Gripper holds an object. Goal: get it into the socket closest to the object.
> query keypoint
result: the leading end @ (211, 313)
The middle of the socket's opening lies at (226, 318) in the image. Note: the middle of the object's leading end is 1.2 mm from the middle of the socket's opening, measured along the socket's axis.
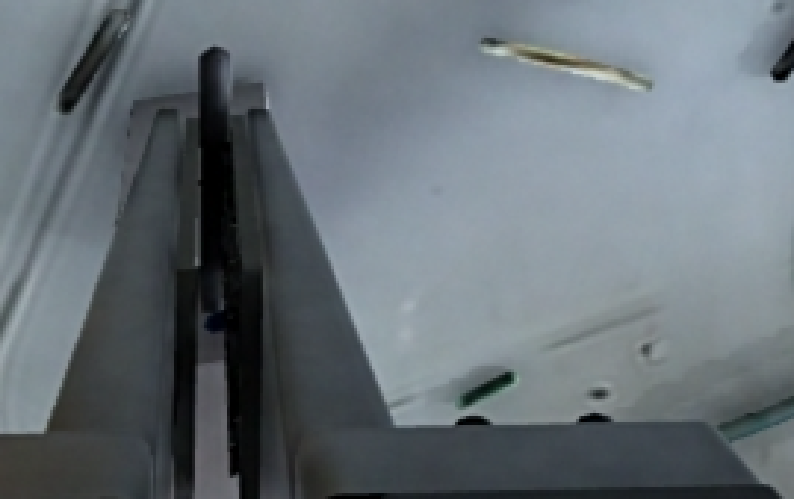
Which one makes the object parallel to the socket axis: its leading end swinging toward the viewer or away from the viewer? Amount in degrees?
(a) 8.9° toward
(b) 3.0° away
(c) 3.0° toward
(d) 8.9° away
a
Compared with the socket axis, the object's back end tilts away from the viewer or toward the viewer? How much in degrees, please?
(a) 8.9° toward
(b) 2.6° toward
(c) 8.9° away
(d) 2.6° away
a
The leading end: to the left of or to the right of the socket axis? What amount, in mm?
2.1 mm left
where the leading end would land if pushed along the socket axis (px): (212, 320)
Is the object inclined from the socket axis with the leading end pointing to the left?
yes
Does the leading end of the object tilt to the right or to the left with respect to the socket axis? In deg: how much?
8.3° left
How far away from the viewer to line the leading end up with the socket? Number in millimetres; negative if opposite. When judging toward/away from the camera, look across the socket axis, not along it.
-0.4
